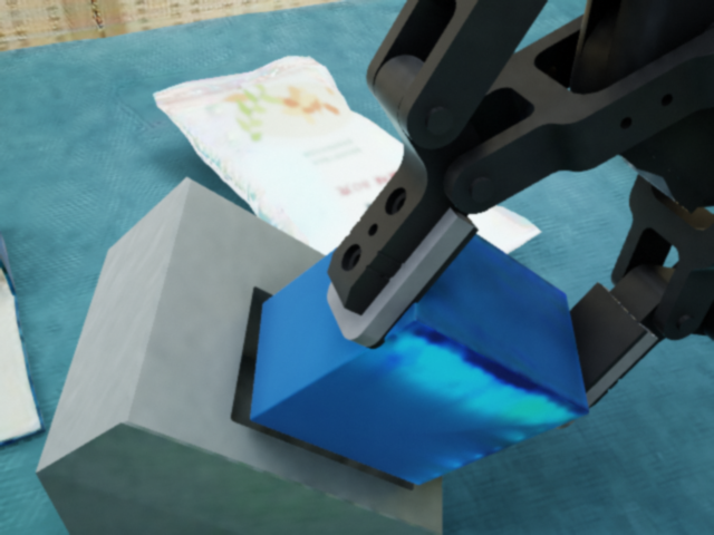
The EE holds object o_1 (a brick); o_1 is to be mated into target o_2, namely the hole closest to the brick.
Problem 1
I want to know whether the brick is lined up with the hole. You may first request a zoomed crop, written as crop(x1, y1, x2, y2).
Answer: crop(200, 125, 610, 535)
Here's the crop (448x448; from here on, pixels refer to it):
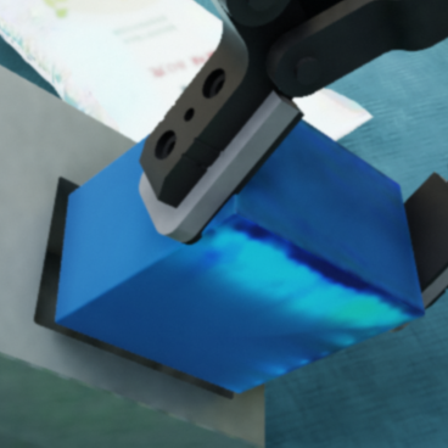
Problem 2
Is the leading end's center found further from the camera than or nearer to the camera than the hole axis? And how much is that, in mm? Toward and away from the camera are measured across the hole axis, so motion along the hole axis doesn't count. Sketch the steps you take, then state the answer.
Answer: Leading end at (155, 296), hole at (148, 290)
Gap along the axis ≈ 2.8 mm
Pushed straight in, it lands at (149, 299)
Its miss has a component of 3.1 px nearer to the camera
Scale that way ≈ 2.58 px/mm
Offset = 3.1 / 2.58 = 1.2 mm
So: nearer, 1.2 mm
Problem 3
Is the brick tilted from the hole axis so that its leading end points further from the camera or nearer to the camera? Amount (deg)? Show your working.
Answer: If it were straight, the brick would be seen about 45° from end-on
It's seen about 48° from end-on
Its tail end leans 48 - 45 = 3° further from the camera, so its leading end points nearer to the camera
So: nearer, 3°
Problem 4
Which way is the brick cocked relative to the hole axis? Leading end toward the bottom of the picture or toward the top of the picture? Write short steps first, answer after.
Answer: Leading end at (155, 296)
50 mm back along its center line: (291, 221)
If it were straight, that would be at (292, 234)
The difference has a component of 12.1 px toward the top of the picture
At about 4.26 px/mm, that's 12.1 / 4.26 = 2.8 mm
Its tail end leans asin(2.8 / 50) = 3° that way, so its leading end points toward the bottom of the picture
So: down
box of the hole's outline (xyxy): [33, 175, 237, 400]
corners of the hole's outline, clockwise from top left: (59, 175), (237, 265), (234, 400), (33, 322)
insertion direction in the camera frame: [-0.66, 0.40, 0.64]
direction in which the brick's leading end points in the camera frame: [-0.66, 0.46, 0.59]
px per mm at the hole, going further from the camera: 2.6
